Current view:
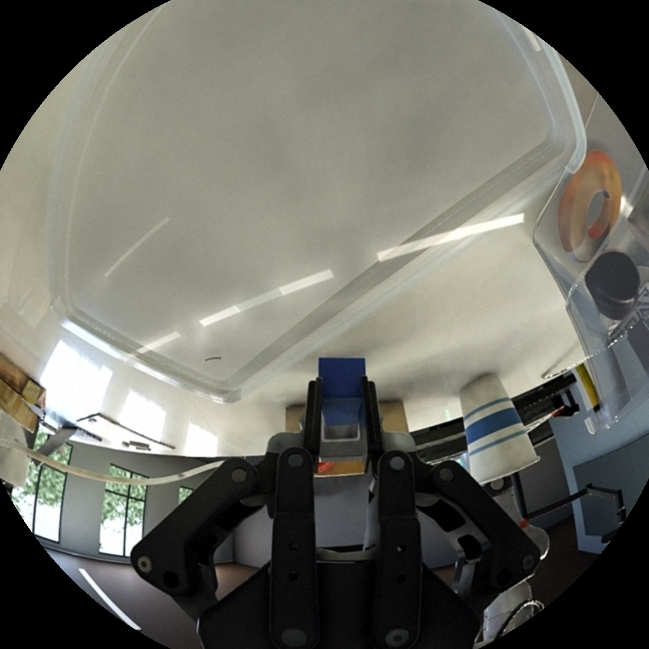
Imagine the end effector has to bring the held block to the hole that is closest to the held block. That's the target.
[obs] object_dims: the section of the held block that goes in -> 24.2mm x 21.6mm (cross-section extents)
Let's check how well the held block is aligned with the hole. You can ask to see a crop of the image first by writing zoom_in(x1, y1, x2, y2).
zoom_in(280, 350, 410, 480)
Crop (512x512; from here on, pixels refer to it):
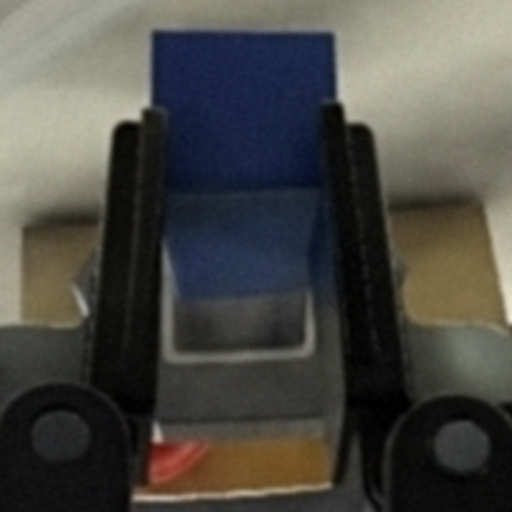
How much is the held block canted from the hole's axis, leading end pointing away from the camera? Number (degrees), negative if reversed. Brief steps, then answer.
If it were straight, the held block would be seen about 23° from end-on
It's seen about 32° from end-on
Its tail end leans 32 - 23 = 9° farther from the camera, so its leading end points closer to the camera
Final answer: -9
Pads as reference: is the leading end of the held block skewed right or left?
right
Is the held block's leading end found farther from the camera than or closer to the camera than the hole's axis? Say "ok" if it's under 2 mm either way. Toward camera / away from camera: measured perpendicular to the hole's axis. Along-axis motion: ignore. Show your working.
Leading end at x=245, y=227, hole at x=242, y=278
Gap along the axis ≈ 36.1 mm
Pushed straight in, it lands at x=240, y=305
Its miss has a component of 27.1 px closer to the camera
Scale that way ≈ 5.27 px/mm
Offset = 27.1 / 5.27 = 5.1 mm
Final answer: closer
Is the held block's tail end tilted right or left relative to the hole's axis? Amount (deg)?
1° left
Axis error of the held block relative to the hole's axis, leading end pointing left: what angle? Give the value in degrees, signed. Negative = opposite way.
-1
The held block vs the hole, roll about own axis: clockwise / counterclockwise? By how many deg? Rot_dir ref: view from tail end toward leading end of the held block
1° counterclockwise
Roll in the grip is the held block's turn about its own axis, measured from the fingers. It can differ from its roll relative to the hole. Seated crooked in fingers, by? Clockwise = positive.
-4°
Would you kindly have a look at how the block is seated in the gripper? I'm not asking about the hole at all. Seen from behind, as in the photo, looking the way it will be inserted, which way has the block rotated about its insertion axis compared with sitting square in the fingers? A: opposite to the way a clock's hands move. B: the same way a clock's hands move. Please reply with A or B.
A
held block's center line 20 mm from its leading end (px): x=246, y=144
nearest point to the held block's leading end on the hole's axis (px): x=247, y=194
